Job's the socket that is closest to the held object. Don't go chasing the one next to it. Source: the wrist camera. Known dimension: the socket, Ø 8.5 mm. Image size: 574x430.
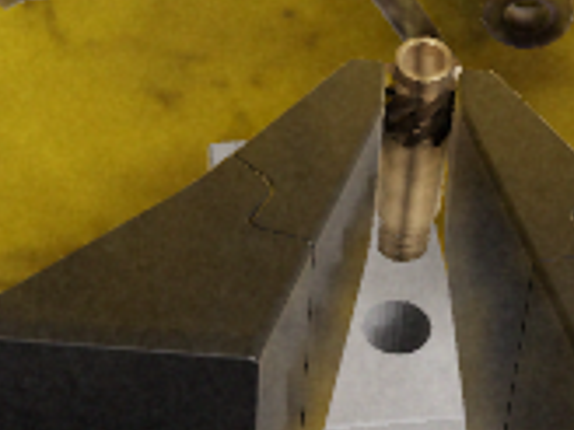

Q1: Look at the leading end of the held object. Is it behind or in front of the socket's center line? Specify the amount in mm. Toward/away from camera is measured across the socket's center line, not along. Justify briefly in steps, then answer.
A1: Leading end at [402, 238], socket at [396, 327]
Gap along the axis ≈ 12.4 mm
Pushed straight in, it lands at [394, 306]
Its miss has a component of 20.3 px away from the viewer
Scale that way ≈ 6.28 px/mm
Offset = 20.3 / 6.28 = 3.2 mm
Final answer: behind, 3.2 mm
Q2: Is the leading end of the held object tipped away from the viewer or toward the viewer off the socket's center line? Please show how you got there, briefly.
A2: If it were straight, the held object would be seen about 43° from end-on
It's seen about 34° from end-on
Its back end leans 43 - 34 = 9° toward the viewer, so its leading end points away from the viewer
Final answer: away
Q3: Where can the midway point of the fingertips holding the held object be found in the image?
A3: [427, 92]
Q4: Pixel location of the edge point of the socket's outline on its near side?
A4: [393, 354]
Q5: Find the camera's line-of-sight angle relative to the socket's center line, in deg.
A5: 40 deg
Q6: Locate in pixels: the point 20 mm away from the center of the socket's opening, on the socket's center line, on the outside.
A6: [409, 214]
